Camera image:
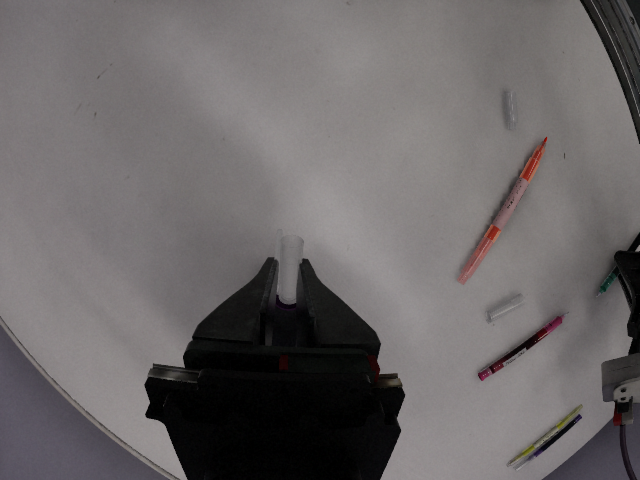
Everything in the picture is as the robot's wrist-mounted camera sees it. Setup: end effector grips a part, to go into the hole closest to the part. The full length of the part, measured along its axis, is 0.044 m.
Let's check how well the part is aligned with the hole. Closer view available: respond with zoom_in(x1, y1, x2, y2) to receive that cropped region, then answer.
zoom_in(210, 200, 360, 350)
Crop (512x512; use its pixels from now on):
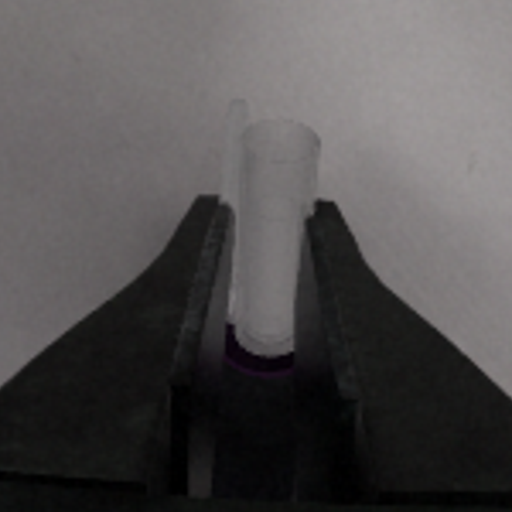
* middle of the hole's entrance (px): (256, 340)
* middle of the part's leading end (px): (259, 329)
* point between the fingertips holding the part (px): (262, 274)
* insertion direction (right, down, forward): [-0.09, 0.87, 0.49]
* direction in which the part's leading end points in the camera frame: [-0.11, 0.82, 0.55]
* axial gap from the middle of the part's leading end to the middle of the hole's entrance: 2.0 mm
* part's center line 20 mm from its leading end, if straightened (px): (262, 233)
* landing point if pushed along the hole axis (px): (258, 338)
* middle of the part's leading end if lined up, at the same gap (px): (256, 331)
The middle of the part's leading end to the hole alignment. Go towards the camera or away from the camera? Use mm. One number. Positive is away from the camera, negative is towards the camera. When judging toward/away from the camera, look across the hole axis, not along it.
-0.6
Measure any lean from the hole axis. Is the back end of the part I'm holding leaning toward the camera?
Yes.
